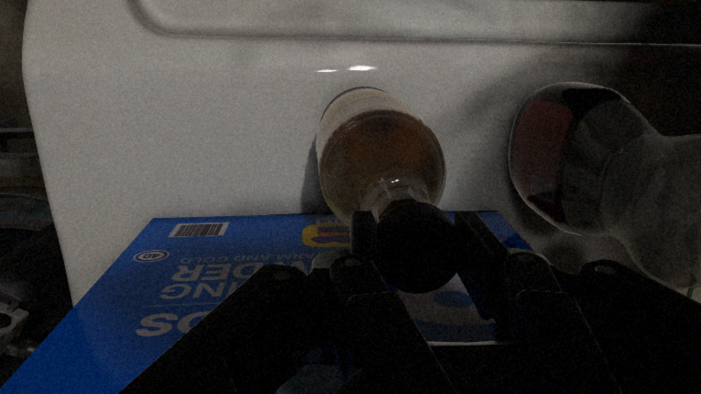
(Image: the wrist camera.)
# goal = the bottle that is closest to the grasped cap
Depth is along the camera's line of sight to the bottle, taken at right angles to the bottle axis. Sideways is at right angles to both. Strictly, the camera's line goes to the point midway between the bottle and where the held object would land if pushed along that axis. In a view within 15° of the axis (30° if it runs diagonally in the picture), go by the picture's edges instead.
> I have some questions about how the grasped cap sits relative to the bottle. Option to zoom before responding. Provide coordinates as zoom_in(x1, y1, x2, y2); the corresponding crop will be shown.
zoom_in(340, 150, 510, 320)
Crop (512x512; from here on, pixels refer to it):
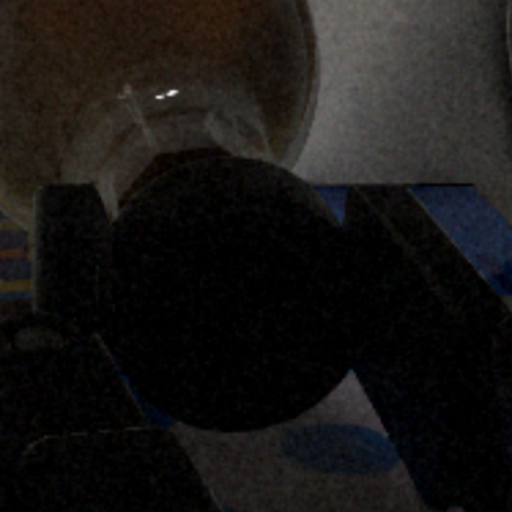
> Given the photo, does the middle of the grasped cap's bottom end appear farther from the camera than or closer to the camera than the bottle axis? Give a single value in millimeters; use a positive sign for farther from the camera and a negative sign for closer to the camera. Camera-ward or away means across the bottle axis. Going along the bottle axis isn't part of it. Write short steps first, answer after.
Leading end at [221, 273], bottle at [195, 220]
Gap along the axis ≈ 21.4 mm
Pushed straight on, it lands at [191, 205]
Its miss has a component of 14.8 px closer to the camera
Scale that way ≈ 6.8 px/mm
Offset = 14.8 / 6.8 = 2.2 mm
So: -2.2
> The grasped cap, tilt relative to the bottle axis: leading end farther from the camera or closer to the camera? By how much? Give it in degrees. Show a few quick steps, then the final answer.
Leading end at [221, 273]
10 mm back along its center line: [237, 309]
If it were straight, that would be at [238, 311]
The difference has a component of 2.1 px closer to the camera
At about 7.87 px/mm, that's 2.1 / 7.87 = 0.3 mm
Its rear end leans asin(0.3 / 10) = 2° that way, so its leading end points farther from the camera
So: 2° farther
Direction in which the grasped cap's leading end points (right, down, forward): [-0.05, -0.32, 0.95]
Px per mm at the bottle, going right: 7.5
